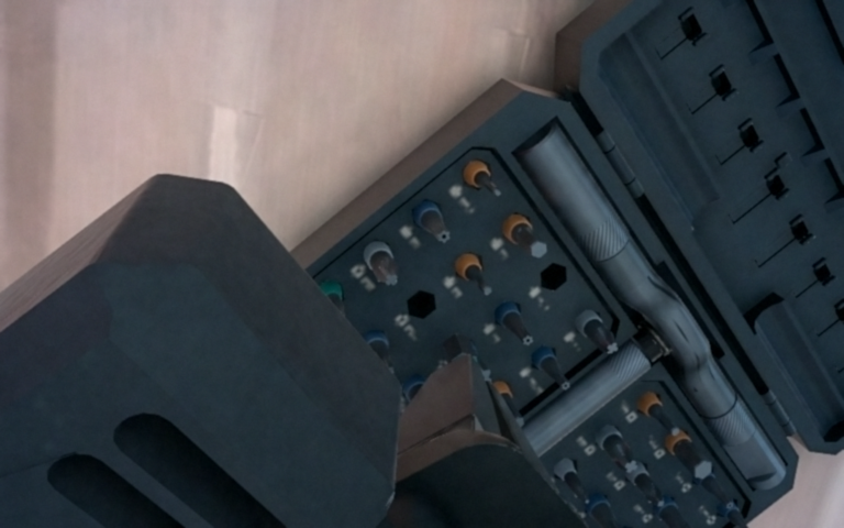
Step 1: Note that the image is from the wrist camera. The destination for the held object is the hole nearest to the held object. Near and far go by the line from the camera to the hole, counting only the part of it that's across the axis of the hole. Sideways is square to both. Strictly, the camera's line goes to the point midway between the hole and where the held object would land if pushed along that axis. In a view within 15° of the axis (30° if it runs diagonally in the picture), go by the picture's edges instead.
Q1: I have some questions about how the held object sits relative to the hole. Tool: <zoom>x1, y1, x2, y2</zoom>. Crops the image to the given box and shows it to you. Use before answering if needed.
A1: <zoom>390, 270, 500, 380</zoom>
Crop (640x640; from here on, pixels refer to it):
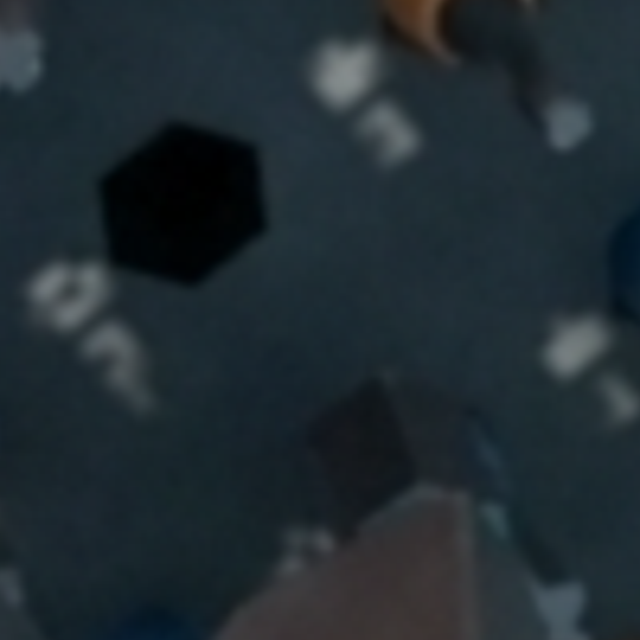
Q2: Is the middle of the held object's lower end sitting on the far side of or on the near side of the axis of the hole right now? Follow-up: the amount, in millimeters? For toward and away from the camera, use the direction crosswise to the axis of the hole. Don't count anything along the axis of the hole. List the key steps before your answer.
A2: Leading end at [384, 440], hole at [183, 204]
Gap along the axis ≈ 10.8 mm
Pushed straight in, it lands at [312, 325]
Its miss has a component of 170.3 px to the far side
Scale that way ≈ 20.19 px/mm
Offset = 170.3 / 20.19 = 8.4 mm
So: 8.4 mm to the far side
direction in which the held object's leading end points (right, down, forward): [-0.15, -0.42, 0.89]
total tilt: 7 deg
